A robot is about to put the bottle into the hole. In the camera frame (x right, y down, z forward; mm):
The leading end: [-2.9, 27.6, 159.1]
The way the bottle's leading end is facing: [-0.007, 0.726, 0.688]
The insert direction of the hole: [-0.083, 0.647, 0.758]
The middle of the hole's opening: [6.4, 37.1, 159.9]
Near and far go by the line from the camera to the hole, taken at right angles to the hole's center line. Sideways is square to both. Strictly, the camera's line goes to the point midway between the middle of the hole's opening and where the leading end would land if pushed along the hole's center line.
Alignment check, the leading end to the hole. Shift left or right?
Right
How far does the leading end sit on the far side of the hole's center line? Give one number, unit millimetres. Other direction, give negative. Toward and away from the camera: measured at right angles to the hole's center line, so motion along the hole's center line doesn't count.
4.9
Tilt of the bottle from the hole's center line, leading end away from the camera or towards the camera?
Towards
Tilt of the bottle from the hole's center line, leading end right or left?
Right
